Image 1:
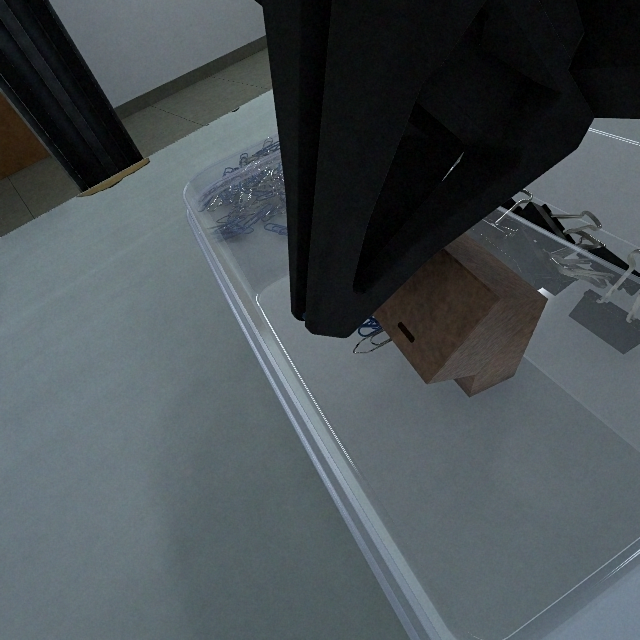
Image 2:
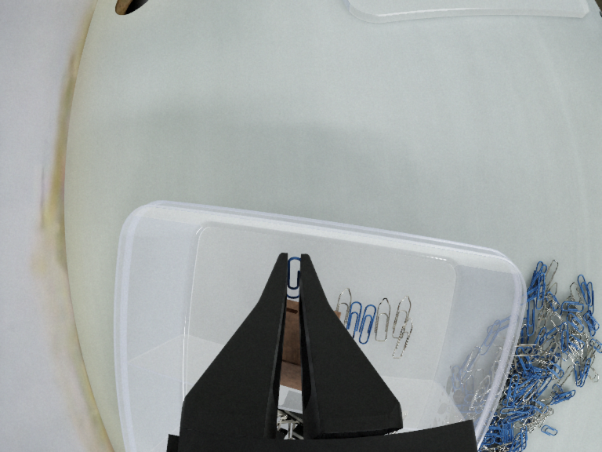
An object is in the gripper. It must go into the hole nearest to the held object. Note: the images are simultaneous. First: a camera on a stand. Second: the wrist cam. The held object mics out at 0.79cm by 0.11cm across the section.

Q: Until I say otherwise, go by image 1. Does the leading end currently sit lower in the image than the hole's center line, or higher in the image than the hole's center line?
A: higher
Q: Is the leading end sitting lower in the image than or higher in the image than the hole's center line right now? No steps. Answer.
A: higher
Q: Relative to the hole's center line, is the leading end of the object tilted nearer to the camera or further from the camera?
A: further
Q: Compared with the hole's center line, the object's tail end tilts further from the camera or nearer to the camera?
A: nearer
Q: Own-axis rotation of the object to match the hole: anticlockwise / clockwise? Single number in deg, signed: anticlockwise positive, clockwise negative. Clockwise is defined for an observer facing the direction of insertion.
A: -14.2
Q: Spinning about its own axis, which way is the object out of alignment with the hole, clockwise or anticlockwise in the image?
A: It's out anticlockwise.
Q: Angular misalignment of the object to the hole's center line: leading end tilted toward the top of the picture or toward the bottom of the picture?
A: down
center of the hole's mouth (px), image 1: (406, 332)
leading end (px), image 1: (376, 321)
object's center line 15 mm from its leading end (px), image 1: (341, 320)
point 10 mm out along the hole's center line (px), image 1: (385, 333)
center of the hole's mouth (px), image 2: (289, 310)
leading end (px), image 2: (292, 298)
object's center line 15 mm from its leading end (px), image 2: (293, 277)
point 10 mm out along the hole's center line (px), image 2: (289, 297)
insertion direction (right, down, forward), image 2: [-0.05, 0.82, 0.57]
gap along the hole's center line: 13.9 mm
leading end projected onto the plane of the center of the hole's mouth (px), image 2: (292, 316)
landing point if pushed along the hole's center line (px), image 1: (406, 319)
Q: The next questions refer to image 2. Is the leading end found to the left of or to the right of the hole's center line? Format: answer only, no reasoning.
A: right
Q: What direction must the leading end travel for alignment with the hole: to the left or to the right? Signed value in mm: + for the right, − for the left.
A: -1.6
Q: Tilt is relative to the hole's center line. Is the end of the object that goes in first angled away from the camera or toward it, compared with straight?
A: away
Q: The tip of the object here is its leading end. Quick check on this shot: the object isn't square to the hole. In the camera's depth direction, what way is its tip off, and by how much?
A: Away from the camera, 3.8°
